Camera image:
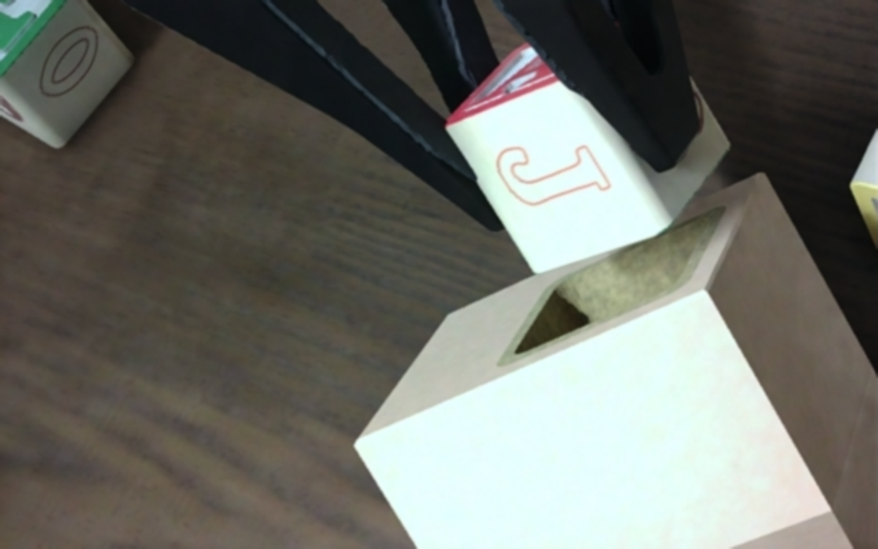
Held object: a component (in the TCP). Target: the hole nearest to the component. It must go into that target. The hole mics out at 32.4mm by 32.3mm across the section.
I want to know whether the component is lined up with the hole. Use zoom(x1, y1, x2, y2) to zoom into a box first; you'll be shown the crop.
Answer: zoom(408, 0, 878, 470)
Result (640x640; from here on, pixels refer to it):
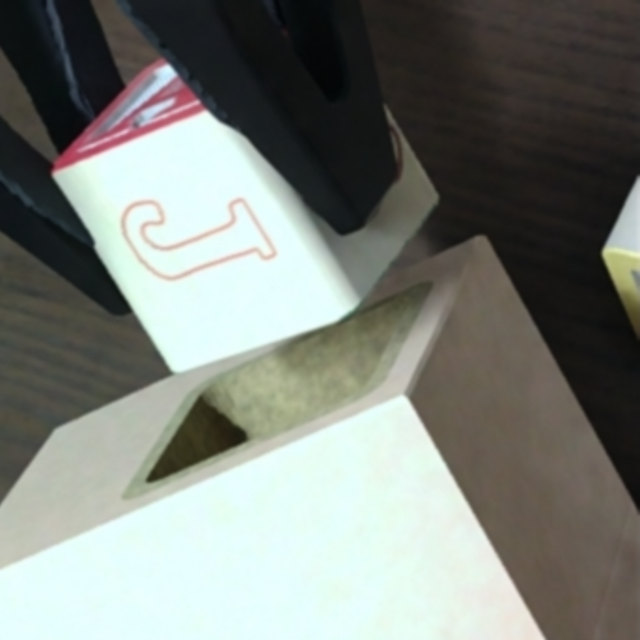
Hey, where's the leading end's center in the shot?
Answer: x=307, y=286
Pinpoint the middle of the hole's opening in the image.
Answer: x=279, y=388
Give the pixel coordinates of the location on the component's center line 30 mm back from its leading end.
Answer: x=183, y=84
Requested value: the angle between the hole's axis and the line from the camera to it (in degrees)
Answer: 75.7°
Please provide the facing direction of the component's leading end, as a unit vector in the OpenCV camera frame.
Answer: [0.52, 0.81, 0.27]
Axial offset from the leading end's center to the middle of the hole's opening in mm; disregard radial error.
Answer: 9.8 mm
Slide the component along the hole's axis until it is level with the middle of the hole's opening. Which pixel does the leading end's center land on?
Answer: x=345, y=352
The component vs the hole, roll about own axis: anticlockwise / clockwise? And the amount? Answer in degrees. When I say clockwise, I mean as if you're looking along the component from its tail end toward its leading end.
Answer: clockwise, 15.3°
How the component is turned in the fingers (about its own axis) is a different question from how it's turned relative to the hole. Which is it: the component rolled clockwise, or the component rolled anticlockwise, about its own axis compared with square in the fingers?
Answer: clockwise
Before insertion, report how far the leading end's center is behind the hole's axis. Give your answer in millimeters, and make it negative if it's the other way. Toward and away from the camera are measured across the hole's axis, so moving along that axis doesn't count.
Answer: -0.8
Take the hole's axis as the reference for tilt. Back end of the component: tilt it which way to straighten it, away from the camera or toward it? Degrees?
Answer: Away from the camera, 4.0°
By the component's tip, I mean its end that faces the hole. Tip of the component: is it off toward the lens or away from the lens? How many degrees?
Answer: Away from the lens, 4.0°
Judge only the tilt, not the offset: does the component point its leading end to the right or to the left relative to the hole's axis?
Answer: right
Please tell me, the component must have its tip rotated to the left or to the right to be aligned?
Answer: To the left.
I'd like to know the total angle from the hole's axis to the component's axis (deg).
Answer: 4.3°
